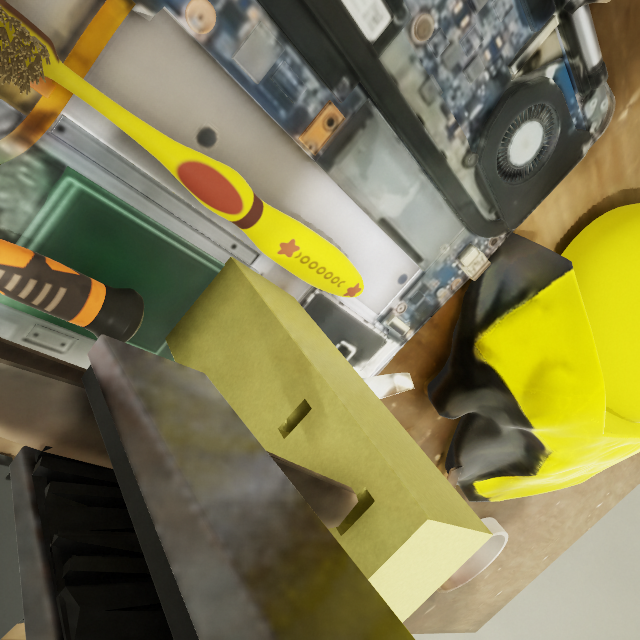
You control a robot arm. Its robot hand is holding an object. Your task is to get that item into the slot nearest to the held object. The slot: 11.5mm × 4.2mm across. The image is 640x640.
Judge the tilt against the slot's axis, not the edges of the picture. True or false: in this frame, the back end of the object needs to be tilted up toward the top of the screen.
False

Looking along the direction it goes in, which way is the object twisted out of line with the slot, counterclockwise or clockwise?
It's twisted 5° counterclockwise out of line.

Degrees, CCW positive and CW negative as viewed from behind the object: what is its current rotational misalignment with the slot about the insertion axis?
5°

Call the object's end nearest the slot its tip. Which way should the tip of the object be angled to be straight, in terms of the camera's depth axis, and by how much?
Away from the camera, 8°

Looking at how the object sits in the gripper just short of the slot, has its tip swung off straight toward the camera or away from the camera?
Its tip has swung 8° toward the camera.

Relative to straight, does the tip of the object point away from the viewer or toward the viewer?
toward
